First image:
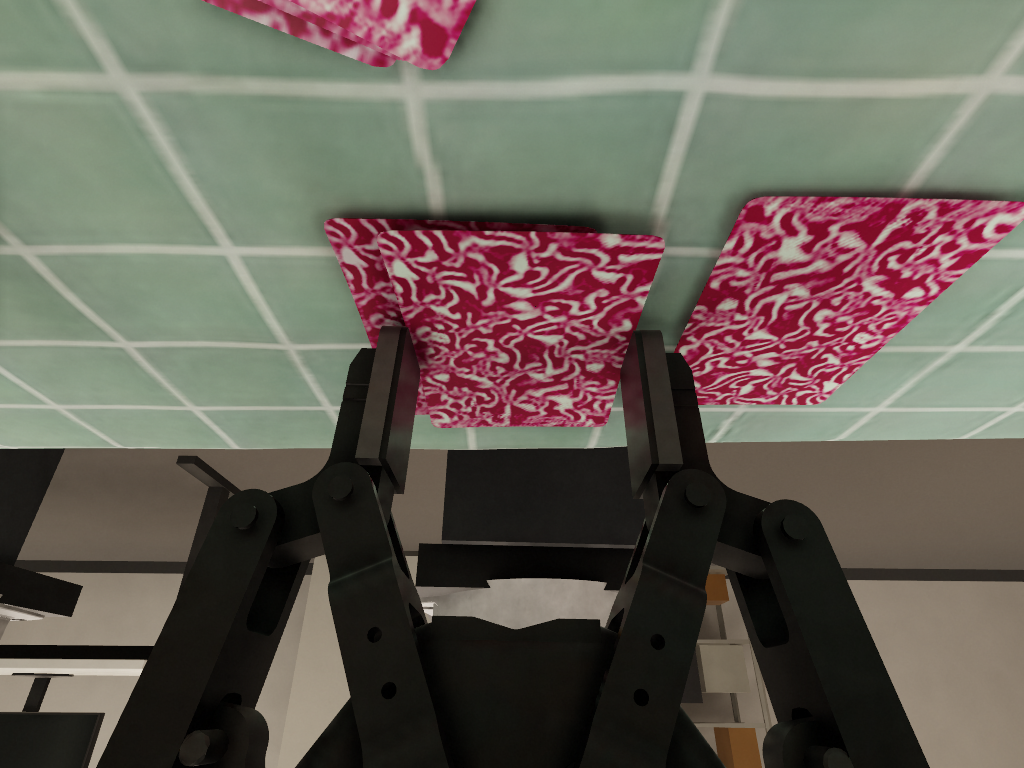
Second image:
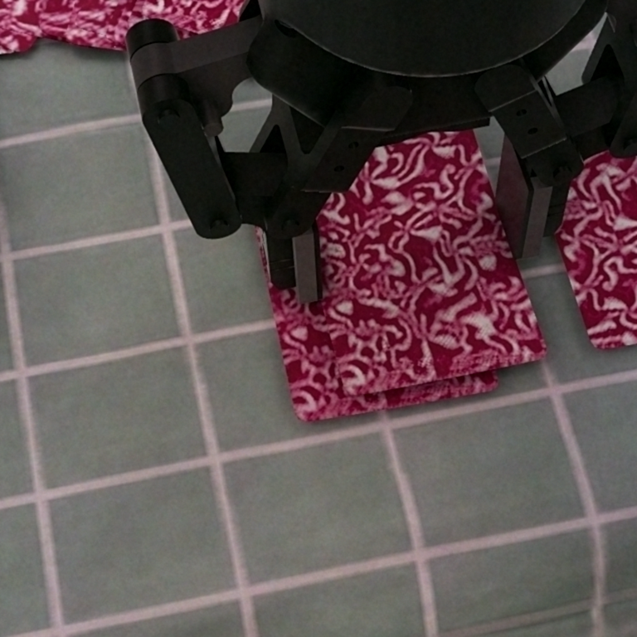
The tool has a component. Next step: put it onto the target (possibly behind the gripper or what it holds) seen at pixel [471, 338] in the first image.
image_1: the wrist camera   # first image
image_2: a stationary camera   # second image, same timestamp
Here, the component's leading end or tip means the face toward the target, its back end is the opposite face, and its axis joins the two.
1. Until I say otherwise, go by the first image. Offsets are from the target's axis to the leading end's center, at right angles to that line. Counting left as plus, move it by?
13.0 mm
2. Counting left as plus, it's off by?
-13.0 mm
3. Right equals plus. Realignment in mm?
-13.0 mm
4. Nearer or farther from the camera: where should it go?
farther
